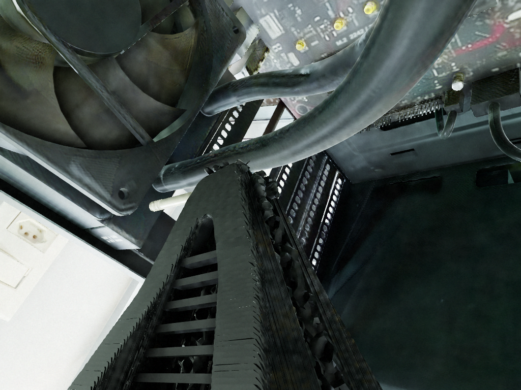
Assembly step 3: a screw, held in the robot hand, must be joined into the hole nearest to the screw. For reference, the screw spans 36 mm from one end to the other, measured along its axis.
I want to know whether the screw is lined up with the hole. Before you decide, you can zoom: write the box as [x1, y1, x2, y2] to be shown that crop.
[90, 160, 200, 270]
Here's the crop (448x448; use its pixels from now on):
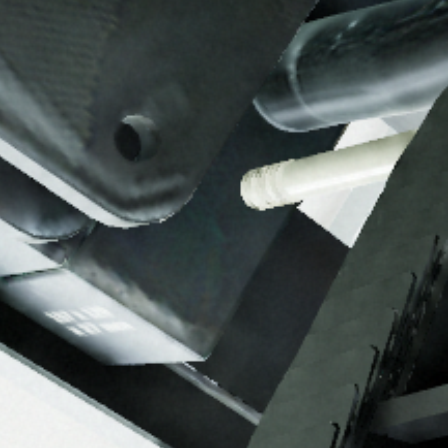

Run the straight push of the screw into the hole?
No. Shift the screw 7.0 mm toward the top of the picture and 1.7 mm nearer to the camera. Then guide it straight in.
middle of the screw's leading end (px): [256, 190]
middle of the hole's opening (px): [137, 138]
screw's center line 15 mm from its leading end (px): [354, 165]
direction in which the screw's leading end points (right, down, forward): [-0.71, 0.15, 0.69]
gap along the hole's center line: 14.4 mm
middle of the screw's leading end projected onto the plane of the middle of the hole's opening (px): [178, 207]
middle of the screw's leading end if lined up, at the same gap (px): [213, 114]
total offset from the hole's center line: 7.2 mm
